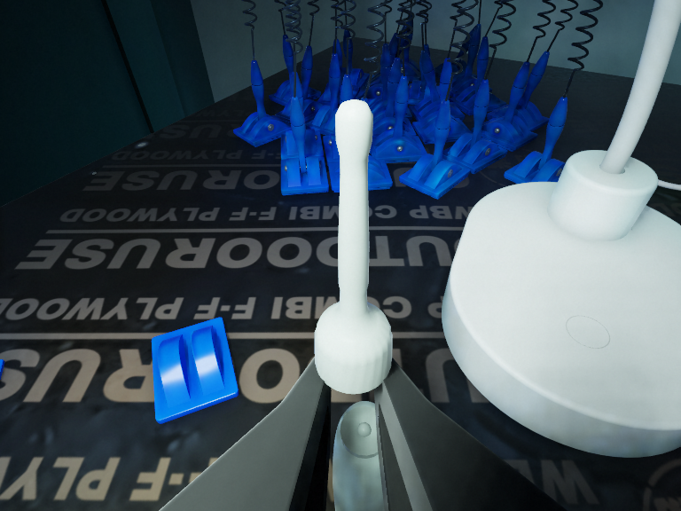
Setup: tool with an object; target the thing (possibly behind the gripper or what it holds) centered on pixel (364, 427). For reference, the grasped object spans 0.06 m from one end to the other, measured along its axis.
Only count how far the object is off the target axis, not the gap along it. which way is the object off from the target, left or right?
left
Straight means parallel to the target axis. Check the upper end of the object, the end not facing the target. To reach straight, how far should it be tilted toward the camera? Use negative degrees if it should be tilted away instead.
2°
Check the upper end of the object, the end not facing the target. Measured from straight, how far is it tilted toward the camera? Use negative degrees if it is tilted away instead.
-2°
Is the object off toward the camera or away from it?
away
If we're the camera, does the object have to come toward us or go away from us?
toward us
